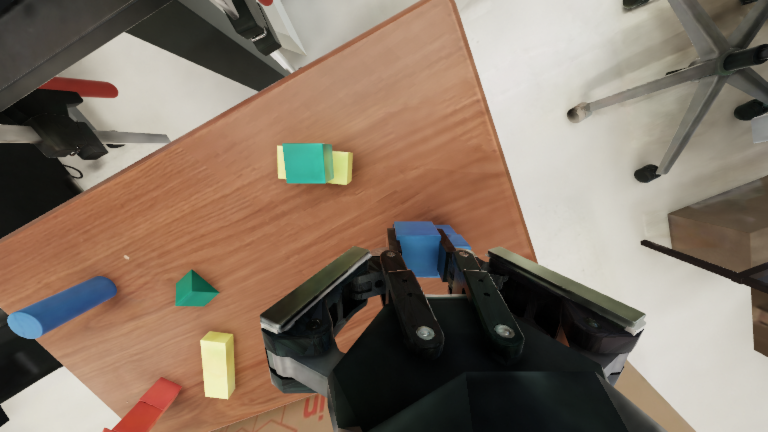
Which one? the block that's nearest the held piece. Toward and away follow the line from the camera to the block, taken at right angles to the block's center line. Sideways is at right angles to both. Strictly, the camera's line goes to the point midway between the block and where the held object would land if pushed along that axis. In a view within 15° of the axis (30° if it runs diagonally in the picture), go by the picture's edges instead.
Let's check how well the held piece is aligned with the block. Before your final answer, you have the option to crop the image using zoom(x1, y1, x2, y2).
zoom(300, 140, 510, 350)
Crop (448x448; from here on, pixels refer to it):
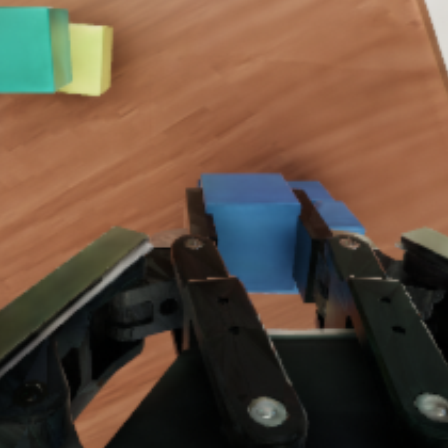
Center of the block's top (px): [283, 261]
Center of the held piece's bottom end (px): [239, 211]
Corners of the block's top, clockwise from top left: [206, 224], [366, 227], [357, 296], [204, 293]
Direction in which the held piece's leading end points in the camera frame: [-0.03, -0.31, 0.95]
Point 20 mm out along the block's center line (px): [294, 288]
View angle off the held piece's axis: 25°
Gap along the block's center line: 5 mm
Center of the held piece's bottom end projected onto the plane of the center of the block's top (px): [237, 206]
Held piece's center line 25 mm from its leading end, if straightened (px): [247, 241]

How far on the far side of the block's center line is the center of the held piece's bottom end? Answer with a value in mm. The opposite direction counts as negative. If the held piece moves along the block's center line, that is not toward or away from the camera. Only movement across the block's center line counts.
-27

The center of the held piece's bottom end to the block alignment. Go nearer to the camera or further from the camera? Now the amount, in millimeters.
Further, 27 mm

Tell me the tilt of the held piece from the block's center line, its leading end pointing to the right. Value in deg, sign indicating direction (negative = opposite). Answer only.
-1

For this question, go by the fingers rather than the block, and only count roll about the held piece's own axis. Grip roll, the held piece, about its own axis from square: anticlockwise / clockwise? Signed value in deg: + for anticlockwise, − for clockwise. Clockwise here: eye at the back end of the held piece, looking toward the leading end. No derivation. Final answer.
1
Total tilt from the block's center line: 3°
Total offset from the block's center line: 29 mm
